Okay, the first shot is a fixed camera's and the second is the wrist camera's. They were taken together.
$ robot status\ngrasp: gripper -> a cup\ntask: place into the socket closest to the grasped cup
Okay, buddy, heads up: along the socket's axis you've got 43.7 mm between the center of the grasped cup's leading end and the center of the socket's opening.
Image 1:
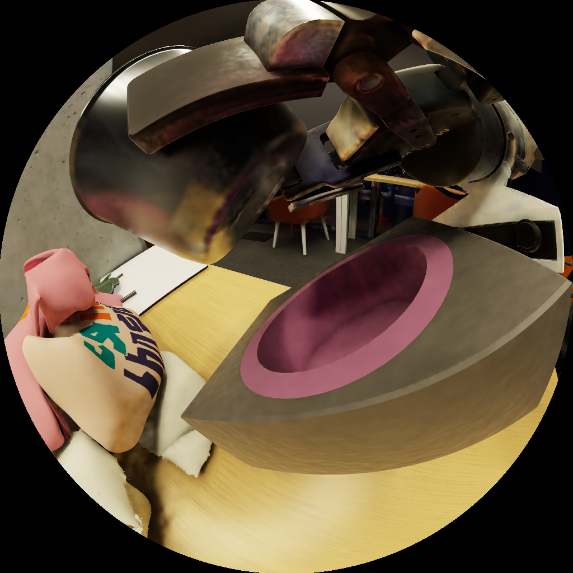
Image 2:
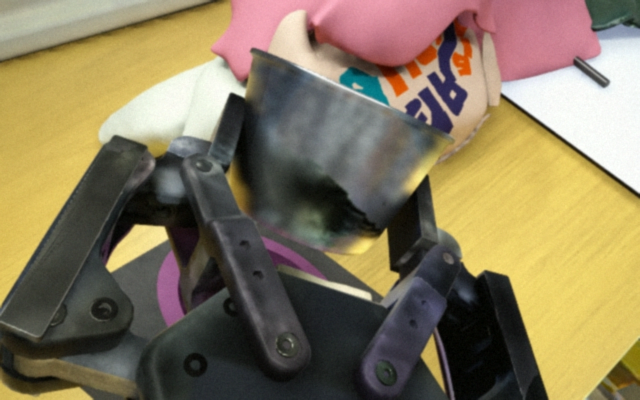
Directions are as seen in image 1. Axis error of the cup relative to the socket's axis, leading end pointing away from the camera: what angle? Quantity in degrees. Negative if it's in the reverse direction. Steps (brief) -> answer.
If it were straight, the cup would be seen about 105° from end-on
It's seen about 101° from end-on
Its tail end leans 105 - 101 = 4° towards the camera, so its leading end points away from the camera
So: +4

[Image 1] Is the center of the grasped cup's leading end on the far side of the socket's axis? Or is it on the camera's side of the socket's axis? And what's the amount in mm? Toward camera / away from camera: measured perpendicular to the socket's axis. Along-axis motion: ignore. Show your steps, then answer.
Image 1: leading end at (260, 198), socket at (333, 296)
Image 2: leading end at (297, 221), socket at (261, 301)
Let g be the gap along the axis, d the offset away from image 1's camera, and s the offset to the right in image 1
s ≈ -1.2 mm
In image 1 it looks 39.8 mm out along the axis: 0.94 g + 0.34 d = 39.8
In image 2 it looks -3.9 mm across the axis (right is positive): 0.99 d + 0.15 s = -3.9
Solving: g = 43.7 mm, d = -3.8 mm
So: Camera's side, 3.8 mm

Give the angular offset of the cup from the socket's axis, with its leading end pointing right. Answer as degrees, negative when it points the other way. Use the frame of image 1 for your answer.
+18
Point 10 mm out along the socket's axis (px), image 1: (319, 274)
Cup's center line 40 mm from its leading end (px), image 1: (177, 148)
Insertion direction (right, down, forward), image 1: [0.58, 0.80, 0.17]
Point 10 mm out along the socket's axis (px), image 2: (270, 285)
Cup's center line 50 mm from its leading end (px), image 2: (351, 99)
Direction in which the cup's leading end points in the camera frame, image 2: [-0.40, 0.89, 0.19]
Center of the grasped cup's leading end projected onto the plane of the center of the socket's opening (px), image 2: (253, 296)
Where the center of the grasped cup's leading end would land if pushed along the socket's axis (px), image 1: (333, 301)
